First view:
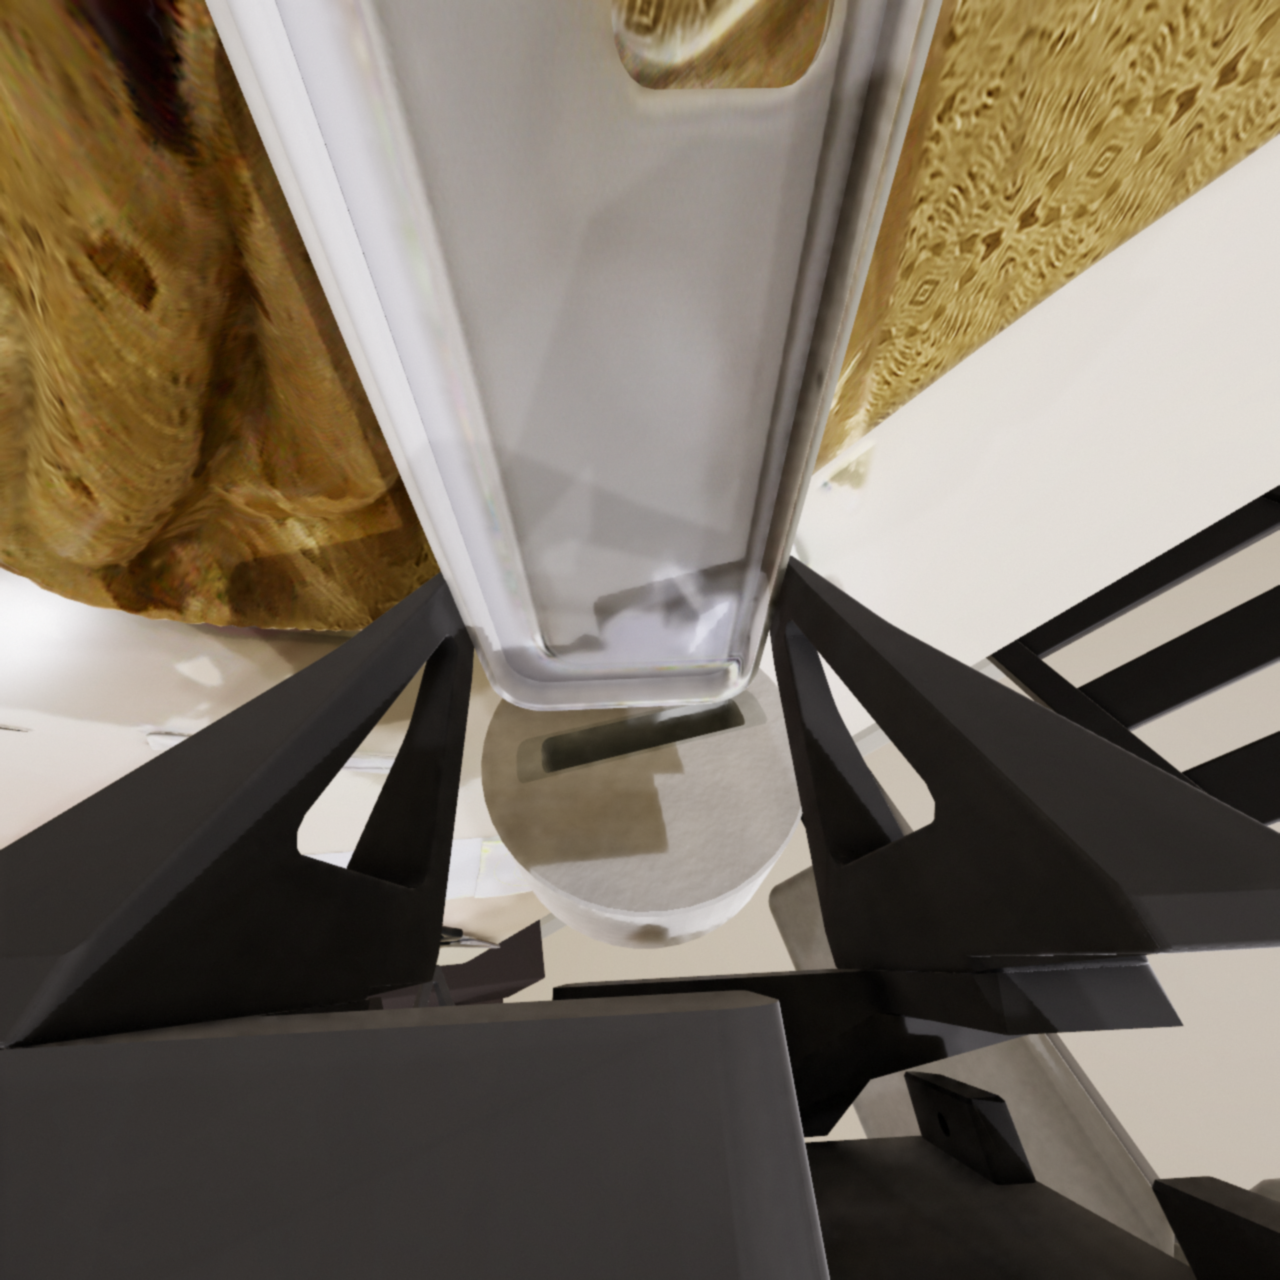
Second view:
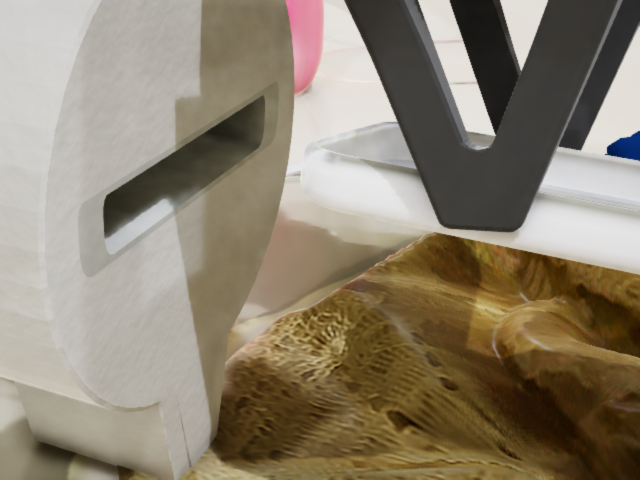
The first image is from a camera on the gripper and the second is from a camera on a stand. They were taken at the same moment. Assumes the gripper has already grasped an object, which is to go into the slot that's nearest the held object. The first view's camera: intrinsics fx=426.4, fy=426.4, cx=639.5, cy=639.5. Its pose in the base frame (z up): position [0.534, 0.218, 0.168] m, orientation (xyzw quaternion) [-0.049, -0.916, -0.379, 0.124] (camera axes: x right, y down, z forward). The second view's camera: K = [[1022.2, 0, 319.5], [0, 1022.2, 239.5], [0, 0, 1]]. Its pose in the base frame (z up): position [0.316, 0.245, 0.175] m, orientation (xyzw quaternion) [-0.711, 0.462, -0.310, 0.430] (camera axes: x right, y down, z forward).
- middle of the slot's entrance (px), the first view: [644, 731]
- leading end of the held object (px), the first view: [626, 695]
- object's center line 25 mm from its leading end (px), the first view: [623, 635]
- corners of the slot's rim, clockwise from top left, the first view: [538, 739], [732, 695], [747, 724], [543, 774]
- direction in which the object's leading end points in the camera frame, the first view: [0.01, 0.71, 0.70]
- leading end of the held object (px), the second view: [341, 152]
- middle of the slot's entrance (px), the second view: [195, 166]
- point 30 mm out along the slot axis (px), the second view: [315, 191]
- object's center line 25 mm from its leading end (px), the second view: [450, 173]
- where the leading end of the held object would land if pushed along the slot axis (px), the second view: [211, 128]
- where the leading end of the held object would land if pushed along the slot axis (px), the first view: [628, 753]
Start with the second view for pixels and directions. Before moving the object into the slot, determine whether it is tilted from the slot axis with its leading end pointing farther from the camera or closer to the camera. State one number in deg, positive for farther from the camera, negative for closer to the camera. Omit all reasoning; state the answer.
-1
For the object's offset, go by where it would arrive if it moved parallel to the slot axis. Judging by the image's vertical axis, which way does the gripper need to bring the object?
Down
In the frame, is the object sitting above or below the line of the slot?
Above
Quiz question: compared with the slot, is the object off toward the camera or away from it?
Away from it
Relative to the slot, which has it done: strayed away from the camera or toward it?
away
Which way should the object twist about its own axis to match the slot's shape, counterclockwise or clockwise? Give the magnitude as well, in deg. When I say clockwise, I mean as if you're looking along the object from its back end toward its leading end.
13 deg counterclockwise
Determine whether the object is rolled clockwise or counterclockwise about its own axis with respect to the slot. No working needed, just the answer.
clockwise
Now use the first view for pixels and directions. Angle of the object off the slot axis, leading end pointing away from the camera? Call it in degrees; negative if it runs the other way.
0
